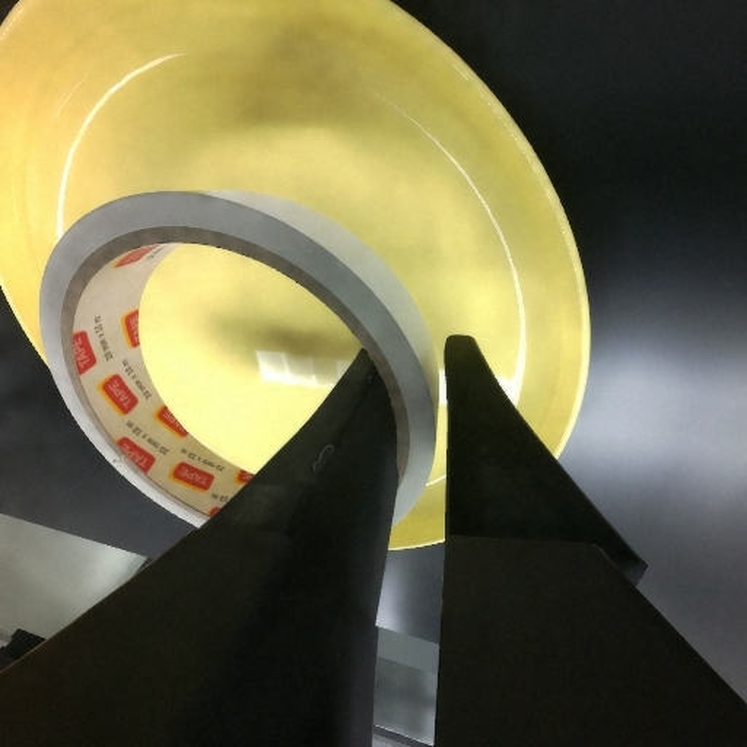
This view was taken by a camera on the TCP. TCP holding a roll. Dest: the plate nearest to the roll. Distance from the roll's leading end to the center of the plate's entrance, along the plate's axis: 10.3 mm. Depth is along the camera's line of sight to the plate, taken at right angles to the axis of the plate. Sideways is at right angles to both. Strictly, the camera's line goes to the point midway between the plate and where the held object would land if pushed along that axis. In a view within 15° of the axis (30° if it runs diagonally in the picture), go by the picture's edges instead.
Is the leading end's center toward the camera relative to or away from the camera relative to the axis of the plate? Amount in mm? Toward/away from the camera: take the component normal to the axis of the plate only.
Toward, 15 mm
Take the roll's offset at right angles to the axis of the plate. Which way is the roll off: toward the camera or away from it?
Toward the camera, 15 mm.
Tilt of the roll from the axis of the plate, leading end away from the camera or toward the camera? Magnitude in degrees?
Away, 6°
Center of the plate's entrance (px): [256, 385]
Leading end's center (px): [267, 385]
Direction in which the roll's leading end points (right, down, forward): [0.21, -0.48, 0.85]
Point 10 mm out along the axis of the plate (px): [239, 405]
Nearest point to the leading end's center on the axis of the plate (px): [238, 405]
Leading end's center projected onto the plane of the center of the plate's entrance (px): [285, 364]
